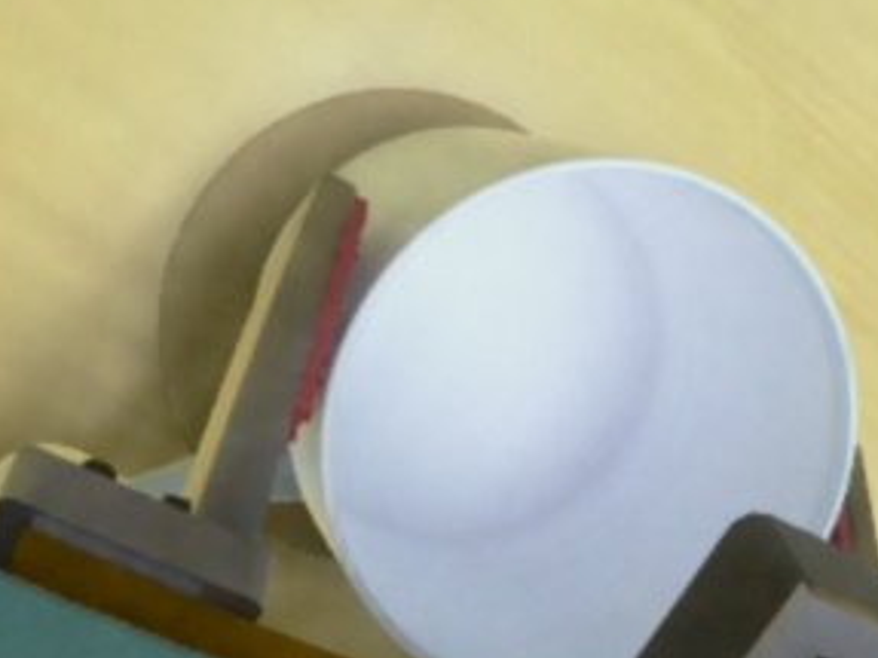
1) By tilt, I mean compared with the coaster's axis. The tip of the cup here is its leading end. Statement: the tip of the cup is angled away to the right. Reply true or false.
true

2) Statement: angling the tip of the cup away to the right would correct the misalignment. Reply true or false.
false

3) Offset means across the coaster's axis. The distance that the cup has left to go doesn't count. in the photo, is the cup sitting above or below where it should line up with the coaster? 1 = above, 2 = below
2

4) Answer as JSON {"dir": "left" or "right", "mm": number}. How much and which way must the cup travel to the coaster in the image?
{"dir": "left", "mm": 11.2}

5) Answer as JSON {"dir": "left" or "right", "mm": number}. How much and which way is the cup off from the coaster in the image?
{"dir": "right", "mm": 11.2}

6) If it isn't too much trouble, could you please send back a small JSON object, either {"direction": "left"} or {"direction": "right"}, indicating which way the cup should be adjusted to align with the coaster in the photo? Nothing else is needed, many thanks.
{"direction": "left"}

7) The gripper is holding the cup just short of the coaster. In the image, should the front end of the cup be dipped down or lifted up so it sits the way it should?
down

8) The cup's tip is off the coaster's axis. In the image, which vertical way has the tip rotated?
Up

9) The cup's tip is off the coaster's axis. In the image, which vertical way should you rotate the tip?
Down
